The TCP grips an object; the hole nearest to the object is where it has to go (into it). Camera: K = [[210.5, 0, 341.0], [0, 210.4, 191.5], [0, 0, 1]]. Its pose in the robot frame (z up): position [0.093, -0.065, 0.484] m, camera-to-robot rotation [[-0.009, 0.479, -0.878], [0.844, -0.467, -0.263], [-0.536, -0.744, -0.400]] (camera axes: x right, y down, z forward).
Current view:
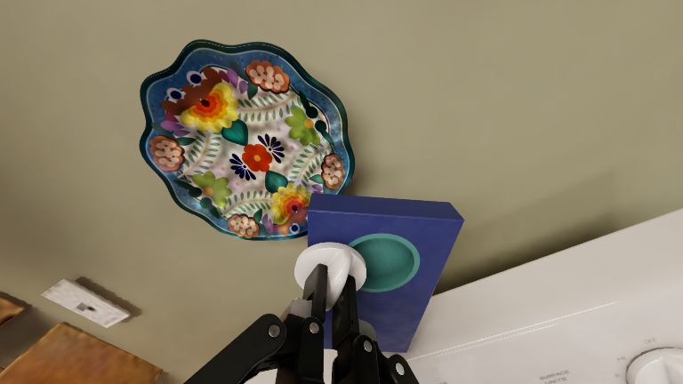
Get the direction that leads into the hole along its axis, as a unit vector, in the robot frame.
[-1.00, 0.00, 0.00]
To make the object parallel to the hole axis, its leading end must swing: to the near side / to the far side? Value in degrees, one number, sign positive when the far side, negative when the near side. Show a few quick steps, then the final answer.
If it were straight, the object would be seen about 49° from end-on
It's seen about 48° from end-on
Its back end leans 49 - 48 = 1° to the near side, so its leading end points to the far side
=> -1
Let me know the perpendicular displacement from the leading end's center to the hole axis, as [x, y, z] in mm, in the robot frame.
[0.0, 29.9, -16.9]
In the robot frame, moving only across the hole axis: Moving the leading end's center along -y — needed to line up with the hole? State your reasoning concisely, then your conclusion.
Move right ≈ 34.3 mm, along [0.00, 0.88, -0.48]
Move to the far side ≈ 0.6 mm, along [0.00, -0.48, -0.88]
y: 34.3 × 0.88 + 0.6 × -0.48 = 29.9 mm
=> No
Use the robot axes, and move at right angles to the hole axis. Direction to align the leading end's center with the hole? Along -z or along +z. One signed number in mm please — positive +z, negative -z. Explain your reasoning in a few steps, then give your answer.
Move right ≈ 34.3 mm, along [0.00, 0.88, -0.48]
Move to the far side ≈ 0.6 mm, along [0.00, -0.48, -0.88]
z: 34.3 × -0.48 + 0.6 × -0.88 = -17.0 mm
=> -17.0
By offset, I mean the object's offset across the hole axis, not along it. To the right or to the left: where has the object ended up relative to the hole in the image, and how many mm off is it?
To the left, 34.3 mm
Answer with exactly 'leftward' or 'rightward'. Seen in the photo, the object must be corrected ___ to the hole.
rightward
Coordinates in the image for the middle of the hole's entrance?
[378, 265]
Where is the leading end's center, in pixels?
[330, 269]
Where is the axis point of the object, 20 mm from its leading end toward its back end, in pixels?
[329, 293]
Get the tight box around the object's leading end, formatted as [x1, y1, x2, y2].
[296, 242, 365, 292]
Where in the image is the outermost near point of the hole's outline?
[378, 238]
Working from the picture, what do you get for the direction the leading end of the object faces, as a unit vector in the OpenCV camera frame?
[0.00, -0.47, 0.89]
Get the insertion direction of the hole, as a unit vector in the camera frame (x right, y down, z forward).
[0.01, -0.48, 0.88]
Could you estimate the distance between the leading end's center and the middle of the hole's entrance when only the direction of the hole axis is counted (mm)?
2.0 mm
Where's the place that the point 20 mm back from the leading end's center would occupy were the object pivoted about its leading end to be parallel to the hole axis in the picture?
[329, 294]
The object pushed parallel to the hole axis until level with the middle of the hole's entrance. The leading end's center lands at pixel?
[330, 266]
